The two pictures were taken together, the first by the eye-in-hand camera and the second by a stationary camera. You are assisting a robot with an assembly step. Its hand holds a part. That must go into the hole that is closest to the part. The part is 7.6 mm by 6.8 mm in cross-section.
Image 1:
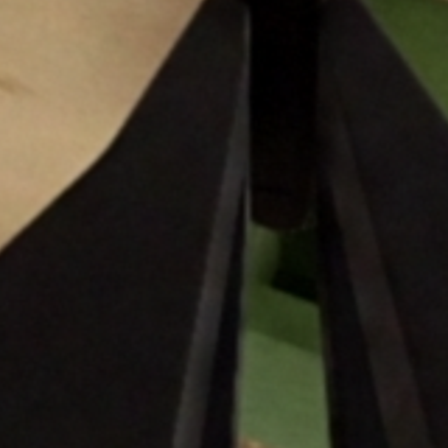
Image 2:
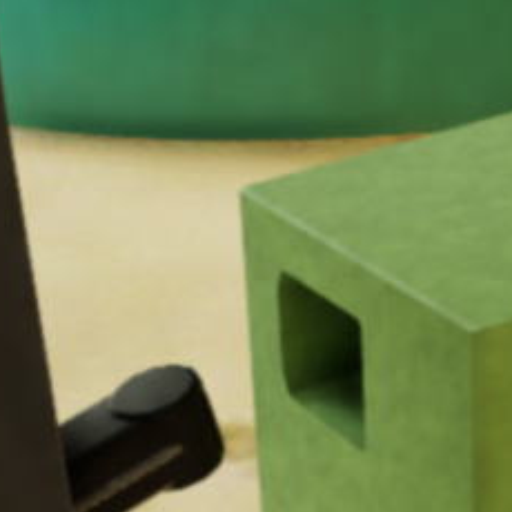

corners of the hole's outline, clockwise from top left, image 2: (275, 265), (361, 321), (366, 455), (283, 391)
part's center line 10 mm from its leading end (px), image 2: (91, 469)
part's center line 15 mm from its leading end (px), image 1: (285, 110)
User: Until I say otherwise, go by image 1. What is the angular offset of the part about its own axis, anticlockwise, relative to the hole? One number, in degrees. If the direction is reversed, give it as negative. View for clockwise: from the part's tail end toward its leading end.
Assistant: 6
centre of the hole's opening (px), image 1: (314, 245)
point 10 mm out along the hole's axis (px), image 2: (208, 394)
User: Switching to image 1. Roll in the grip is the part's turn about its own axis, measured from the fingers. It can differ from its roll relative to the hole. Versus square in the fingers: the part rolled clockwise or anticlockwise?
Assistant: clockwise
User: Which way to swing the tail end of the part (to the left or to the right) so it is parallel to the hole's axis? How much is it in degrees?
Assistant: 1 deg right
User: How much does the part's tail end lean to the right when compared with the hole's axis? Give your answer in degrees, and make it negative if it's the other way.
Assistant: -1
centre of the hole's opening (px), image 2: (320, 358)
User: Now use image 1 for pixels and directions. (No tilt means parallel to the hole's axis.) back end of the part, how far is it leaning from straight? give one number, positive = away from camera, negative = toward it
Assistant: +12°
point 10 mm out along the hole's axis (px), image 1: (316, 210)
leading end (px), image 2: (202, 402)
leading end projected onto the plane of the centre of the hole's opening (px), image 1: (285, 248)
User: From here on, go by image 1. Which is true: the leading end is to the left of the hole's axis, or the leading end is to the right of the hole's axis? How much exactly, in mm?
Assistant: 3.0 mm left
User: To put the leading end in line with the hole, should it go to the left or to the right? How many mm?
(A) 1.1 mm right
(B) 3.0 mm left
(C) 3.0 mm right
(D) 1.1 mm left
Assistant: C
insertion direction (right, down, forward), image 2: [0.88, -0.25, 0.40]
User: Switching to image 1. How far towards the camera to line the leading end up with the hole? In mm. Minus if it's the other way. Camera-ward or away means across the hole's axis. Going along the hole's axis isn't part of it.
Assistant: -0.4
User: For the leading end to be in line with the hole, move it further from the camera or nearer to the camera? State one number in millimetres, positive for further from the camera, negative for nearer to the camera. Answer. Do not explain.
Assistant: 0.4
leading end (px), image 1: (286, 204)
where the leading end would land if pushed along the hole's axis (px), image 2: (338, 357)
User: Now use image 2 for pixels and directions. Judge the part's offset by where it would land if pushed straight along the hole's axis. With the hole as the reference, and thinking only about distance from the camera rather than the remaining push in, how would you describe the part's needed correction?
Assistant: Further from the camera
